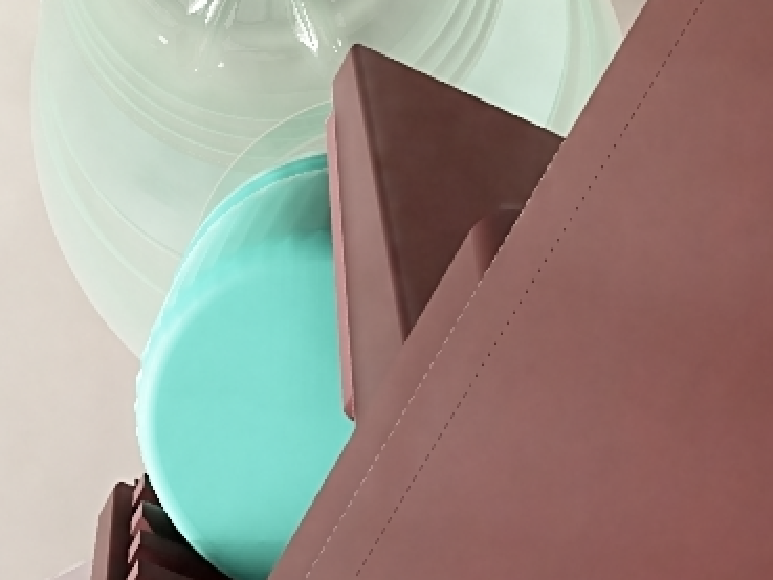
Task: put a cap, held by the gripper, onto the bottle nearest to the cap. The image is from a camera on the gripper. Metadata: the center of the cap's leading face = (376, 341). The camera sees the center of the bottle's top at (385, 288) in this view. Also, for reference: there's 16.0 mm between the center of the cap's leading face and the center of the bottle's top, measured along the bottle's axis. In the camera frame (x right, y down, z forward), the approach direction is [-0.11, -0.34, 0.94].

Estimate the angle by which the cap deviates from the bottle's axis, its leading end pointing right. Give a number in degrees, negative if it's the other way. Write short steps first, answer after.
Leading end at (376, 341)
10 mm back along its center line: (358, 396)
If it were straight, that would be at (388, 384)
The difference has a component of 32.3 px left
At about 13.21 px/mm, that's 32.3 / 13.21 = 2.4 mm
Its rear end leans asin(2.4 / 10) = 14° that way, so its leading end points right
Answer: 14
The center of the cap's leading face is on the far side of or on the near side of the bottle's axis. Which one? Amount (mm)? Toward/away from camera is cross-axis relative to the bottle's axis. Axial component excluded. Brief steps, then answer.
Leading end at (376, 341), bottle at (385, 288)
Gap along the axis ≈ 16.0 mm
Pushed straight on, it lands at (359, 279)
Its miss has a component of 15.4 px to the near side
Scale that way ≈ 11.12 px/mm
Offset = 15.4 / 11.12 = 1.4 mm
Answer: Near side, 1.4 mm
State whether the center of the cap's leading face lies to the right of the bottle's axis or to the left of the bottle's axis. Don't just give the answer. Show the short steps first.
Leading end at (376, 341), bottle at (385, 288)
Gap along the axis ≈ 16.0 mm
Pushed straight on, it lands at (359, 279)
Its miss has a component of 22.8 px left
Scale that way ≈ 11.72 px/mm
Offset = 22.8 / 11.72 = 1.9 mm
Answer: Left
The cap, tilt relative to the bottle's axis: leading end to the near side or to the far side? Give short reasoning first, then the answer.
Leading end at (376, 341)
10 mm back along its center line: (358, 396)
If it were straight, that would be at (388, 384)
The difference has a component of 4.5 px to the far side
At about 12.33 px/mm, that's 4.5 / 12.33 = 0.4 mm
Its rear end leans asin(0.4 / 10) = 2° that way, so its leading end points to the near side
Answer: Near side
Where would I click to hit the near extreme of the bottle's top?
(331, 103)
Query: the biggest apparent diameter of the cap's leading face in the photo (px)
418 px
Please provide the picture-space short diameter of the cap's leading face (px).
374 px
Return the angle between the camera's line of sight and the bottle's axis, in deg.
19°
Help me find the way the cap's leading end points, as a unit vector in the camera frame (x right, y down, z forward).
[0.12, -0.43, 0.90]
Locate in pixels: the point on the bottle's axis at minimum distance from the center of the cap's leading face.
(404, 349)
